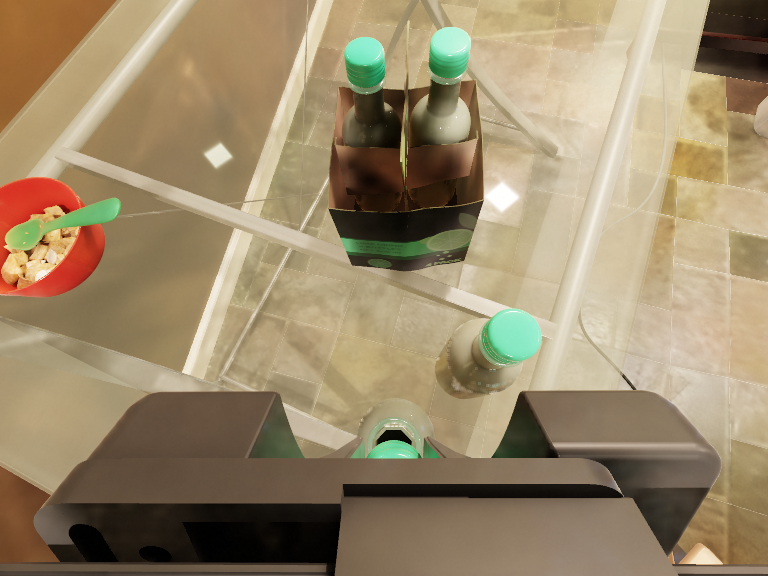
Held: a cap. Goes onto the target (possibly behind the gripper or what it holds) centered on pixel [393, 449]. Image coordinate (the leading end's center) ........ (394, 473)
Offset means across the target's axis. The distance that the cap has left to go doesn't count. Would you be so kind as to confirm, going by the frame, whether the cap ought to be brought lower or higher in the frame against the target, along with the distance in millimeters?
Higher, 8 mm
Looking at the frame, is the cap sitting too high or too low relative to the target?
Too low
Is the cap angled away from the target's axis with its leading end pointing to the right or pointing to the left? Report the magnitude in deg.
Hard to tell from this view: somewhere between 8° left and 37° right. I'd look again from closer, or from another side.
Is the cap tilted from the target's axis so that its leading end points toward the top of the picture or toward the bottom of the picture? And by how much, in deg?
Unclear from this view: somewhere between 22° up and 23° down. I'd look again from closer, or from another side.
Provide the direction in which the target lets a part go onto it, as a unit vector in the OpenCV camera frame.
[0.04, 0.32, 0.95]
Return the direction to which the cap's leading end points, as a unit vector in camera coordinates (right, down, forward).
[0.01, 0.18, 0.98]
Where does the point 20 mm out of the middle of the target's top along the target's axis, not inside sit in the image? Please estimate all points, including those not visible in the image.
(392, 453)
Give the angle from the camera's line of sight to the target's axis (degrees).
5°
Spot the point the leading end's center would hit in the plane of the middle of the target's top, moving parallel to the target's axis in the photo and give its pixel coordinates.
(394, 469)
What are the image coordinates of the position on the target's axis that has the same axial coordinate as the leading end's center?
(393, 451)
